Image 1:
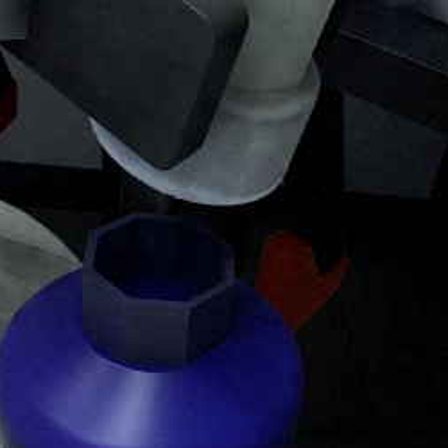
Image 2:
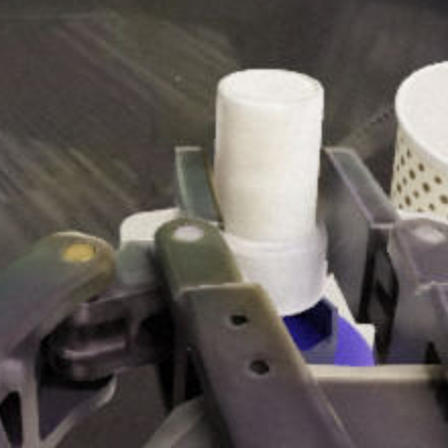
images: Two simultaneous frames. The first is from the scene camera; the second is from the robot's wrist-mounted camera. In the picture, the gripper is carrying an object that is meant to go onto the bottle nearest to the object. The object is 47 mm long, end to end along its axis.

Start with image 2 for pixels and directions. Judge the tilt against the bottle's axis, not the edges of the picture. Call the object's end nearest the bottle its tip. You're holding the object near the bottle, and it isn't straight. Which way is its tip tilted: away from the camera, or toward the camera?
toward
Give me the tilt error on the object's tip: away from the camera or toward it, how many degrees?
Toward the camera, 13.5°
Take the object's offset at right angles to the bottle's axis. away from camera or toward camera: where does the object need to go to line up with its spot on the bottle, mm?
away from camera, 4.6 mm
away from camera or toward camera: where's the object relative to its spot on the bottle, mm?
toward camera, 4.6 mm
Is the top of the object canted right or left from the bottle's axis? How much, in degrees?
Left, 3.3 deg
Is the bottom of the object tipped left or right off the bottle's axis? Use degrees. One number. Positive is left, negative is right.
-3.3
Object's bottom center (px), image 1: (192, 134)
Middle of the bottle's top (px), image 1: (161, 257)
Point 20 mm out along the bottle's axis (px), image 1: (168, 139)
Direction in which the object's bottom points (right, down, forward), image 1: [-0.40, 0.57, 0.72]
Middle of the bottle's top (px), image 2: (292, 315)
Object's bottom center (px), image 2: (260, 279)
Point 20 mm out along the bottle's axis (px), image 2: (301, 258)
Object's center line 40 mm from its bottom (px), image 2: (269, 116)
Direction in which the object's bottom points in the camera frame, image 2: [0.02, 0.92, 0.38]
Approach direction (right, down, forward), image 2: [0.03, 0.80, 0.59]
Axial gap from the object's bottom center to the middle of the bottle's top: 15.9 mm
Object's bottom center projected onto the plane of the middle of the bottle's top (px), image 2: (254, 324)
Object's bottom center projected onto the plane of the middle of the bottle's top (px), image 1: (184, 223)
